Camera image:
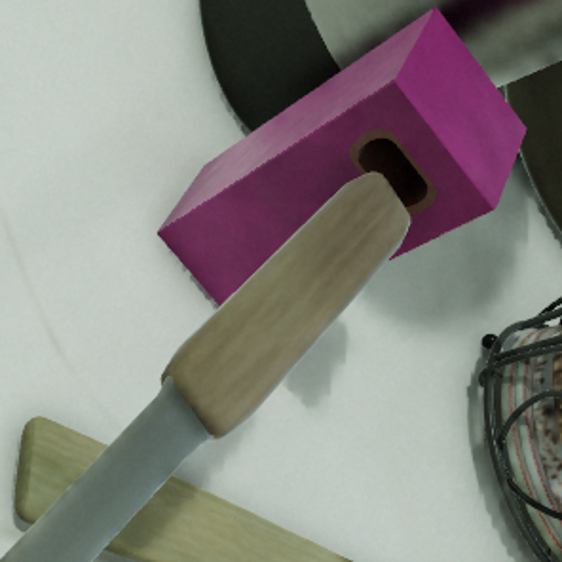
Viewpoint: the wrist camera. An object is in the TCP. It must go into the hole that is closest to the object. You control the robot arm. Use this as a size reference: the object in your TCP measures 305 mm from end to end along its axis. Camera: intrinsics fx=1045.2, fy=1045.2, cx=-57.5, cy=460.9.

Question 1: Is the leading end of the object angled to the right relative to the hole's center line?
yes
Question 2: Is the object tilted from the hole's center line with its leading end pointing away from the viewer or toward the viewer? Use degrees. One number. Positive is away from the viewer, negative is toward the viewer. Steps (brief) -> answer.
Leading end at [386, 199]
50 mm back along its center line: [294, 296]
If it were straight, that would be at [324, 323]
The difference has a component of 11.5 px toward the viewer
At about 3.72 px/mm, that's 11.5 / 3.72 = 3.1 mm
Its tail end leans asin(3.1 / 50) = 4° that way, so its leading end points away from the viewer
So: 4
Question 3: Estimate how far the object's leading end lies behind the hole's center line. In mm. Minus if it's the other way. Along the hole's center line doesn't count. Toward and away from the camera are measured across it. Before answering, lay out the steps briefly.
Leading end at [386, 199], hole at [392, 173]
Gap along the axis ≈ 15.6 mm
Pushed straight in, it lands at [403, 166]
Its miss has a component of 9.8 px toward the viewer
Scale that way ≈ 3.69 px/mm
Offset = 9.8 / 3.69 = 2.7 mm
So: -2.7
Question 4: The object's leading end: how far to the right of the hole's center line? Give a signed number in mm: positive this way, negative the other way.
1.6
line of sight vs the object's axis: 31°
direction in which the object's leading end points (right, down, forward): [0.63, -0.55, 0.55]
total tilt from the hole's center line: 10°
